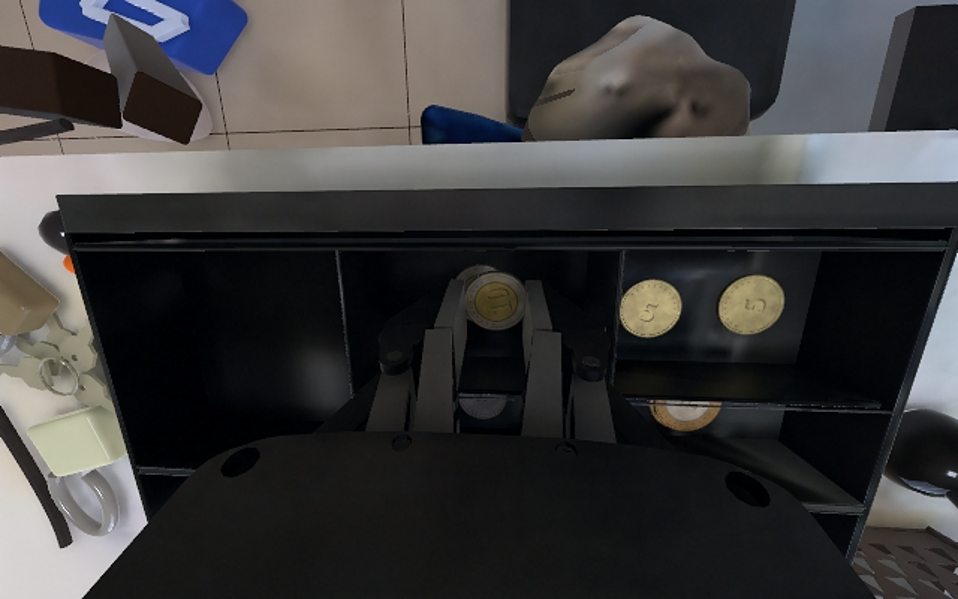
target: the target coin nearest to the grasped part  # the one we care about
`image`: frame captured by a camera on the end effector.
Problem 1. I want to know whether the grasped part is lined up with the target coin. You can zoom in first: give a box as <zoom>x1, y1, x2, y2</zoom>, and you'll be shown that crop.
<zoom>420, 180, 580, 340</zoom>
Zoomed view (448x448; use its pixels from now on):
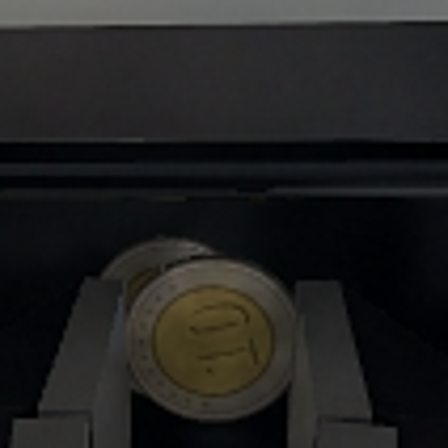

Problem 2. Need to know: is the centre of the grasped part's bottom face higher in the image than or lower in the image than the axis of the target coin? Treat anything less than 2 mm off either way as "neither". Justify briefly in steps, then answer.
Leading end at (213, 337), target coin at (170, 321)
Gap along the axis ≈ 9.5 mm
Pushed straight on, it lands at (214, 324)
Its miss has a component of 2.2 px down in the image
Scale that way ≈ 6.1 px/mm
Offset = 2.2 / 6.1 = 0.4 mm
Final answer: neither

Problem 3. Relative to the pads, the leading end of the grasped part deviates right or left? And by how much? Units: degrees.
Hard to tell from this view: probably between 17° left and 56° right. I'd look again from closer, or from another side.

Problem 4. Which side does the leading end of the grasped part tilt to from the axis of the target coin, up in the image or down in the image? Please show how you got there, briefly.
Leading end at (213, 337)
10 mm back along its center line: (211, 368)
If it were straight, that would be at (211, 354)
The difference has a component of 14.0 px down in the image
At about 6.94 px/mm, that's 14.0 / 6.94 = 2.0 mm
Its back end leans asin(2.0 / 10) = 12° that way, so its leading end points up in the image
Final answer: up

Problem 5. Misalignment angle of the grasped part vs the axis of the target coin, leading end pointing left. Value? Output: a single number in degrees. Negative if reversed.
0

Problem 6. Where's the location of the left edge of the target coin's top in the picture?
(86, 319)

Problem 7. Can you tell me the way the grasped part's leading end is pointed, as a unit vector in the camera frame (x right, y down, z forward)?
[0.06, -0.42, 0.91]
